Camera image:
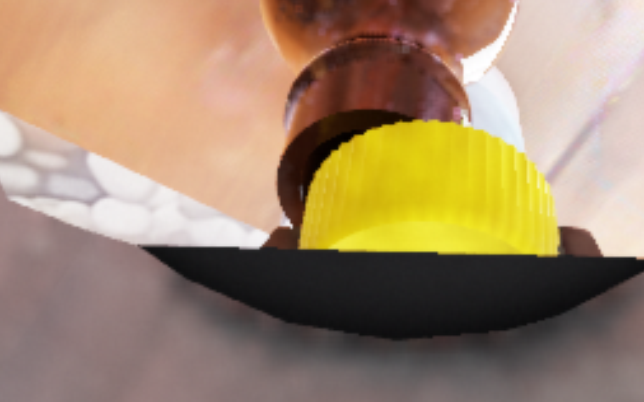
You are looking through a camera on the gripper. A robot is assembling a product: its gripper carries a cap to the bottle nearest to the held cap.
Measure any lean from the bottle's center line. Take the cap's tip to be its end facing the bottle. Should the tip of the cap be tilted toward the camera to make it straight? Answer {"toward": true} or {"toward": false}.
{"toward": false}
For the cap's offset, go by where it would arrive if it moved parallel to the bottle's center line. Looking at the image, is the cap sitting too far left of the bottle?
No
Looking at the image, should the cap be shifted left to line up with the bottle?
Yes
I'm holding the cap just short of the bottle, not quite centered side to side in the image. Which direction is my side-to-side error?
Rightward.
